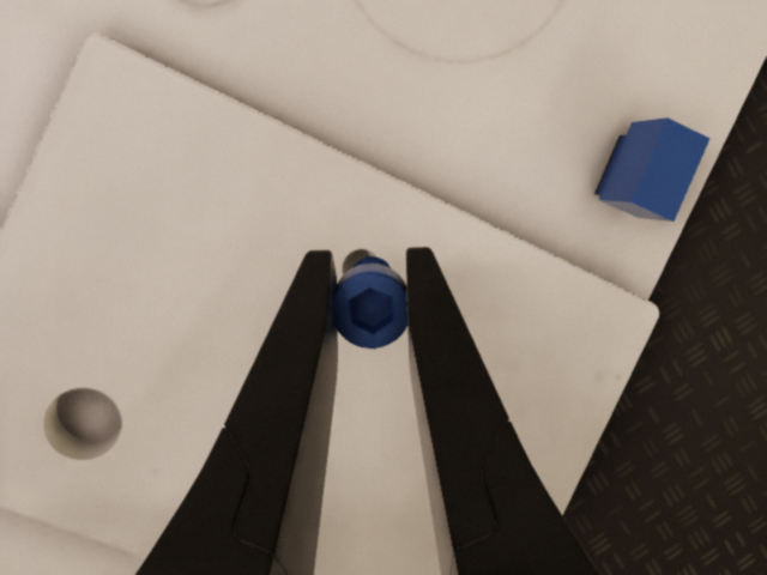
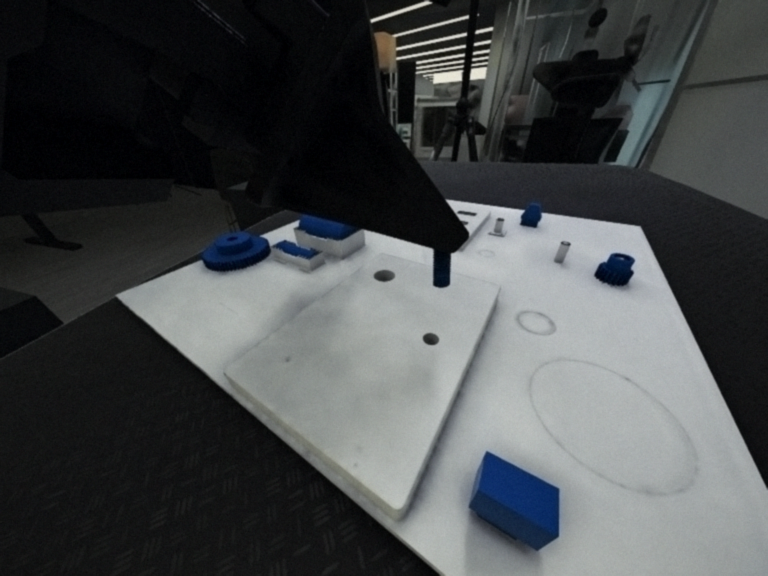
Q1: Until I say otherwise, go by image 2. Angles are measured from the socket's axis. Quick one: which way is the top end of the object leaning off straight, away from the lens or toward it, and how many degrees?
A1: Away from the lens, 8.9°

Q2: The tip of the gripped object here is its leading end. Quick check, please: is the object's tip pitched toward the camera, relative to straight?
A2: Yes

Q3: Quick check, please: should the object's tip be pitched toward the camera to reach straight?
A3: No

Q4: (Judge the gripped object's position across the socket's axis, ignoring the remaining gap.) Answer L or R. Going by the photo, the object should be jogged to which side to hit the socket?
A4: L

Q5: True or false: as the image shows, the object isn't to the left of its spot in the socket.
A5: True

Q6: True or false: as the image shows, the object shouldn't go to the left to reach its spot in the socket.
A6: False

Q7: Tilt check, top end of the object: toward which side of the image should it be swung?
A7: Right

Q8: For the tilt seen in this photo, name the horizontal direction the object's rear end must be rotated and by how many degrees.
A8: Right, 5.3°

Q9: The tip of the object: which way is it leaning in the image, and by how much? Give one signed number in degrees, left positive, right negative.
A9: -5.3°

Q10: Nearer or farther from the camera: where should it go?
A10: nearer

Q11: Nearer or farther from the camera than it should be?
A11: farther

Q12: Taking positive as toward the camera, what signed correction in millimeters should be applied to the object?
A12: +3.6 mm
